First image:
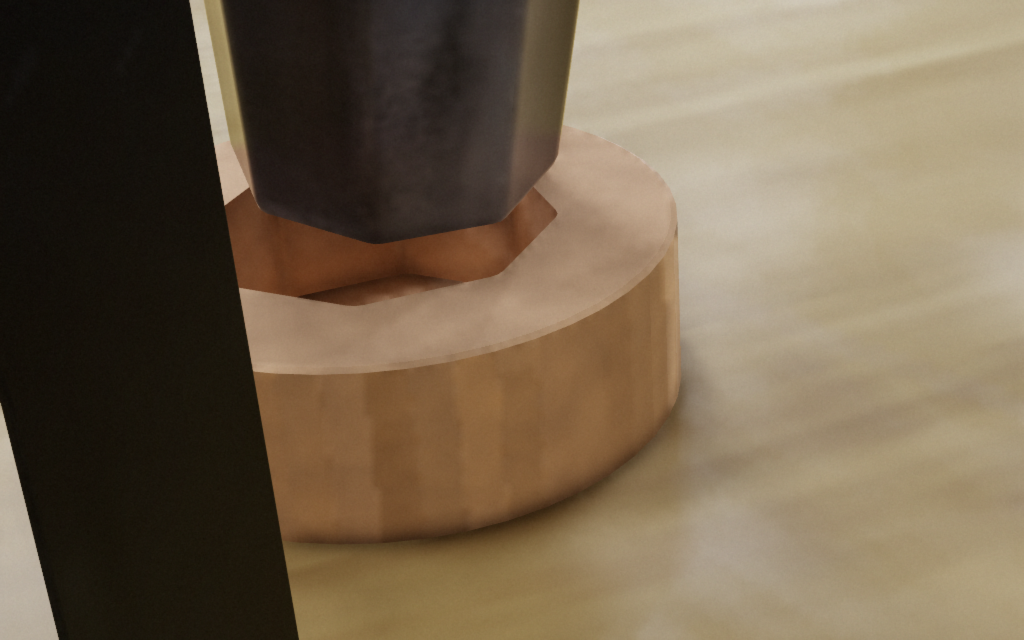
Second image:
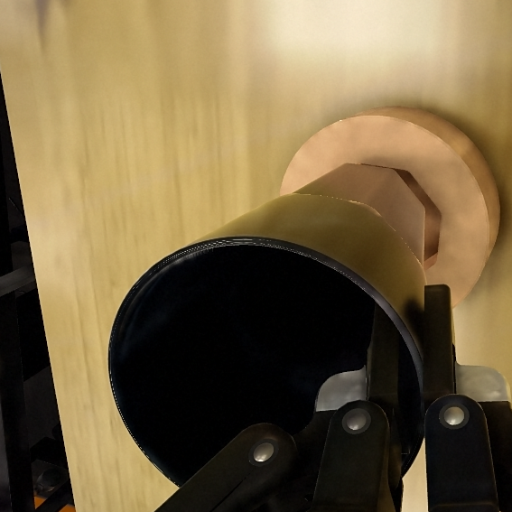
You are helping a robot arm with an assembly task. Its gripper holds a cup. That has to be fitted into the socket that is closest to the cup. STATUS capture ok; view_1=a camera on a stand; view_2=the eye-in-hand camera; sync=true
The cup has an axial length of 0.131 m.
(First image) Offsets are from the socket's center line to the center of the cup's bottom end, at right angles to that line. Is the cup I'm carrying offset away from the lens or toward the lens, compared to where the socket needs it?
It's offset away from the lens.

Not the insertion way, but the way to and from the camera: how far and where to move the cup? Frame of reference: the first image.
4.4 mm closer to the camera

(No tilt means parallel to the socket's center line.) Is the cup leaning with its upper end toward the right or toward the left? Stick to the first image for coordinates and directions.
Its upper end is leaning toward the right.

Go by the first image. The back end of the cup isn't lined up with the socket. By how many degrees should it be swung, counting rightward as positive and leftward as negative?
-3°

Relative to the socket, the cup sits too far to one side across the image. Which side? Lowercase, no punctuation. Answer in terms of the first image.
right

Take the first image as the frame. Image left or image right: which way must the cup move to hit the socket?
Image left

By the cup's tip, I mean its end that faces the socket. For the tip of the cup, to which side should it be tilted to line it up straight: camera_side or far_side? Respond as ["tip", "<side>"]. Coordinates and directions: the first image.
["tip", "camera_side"]
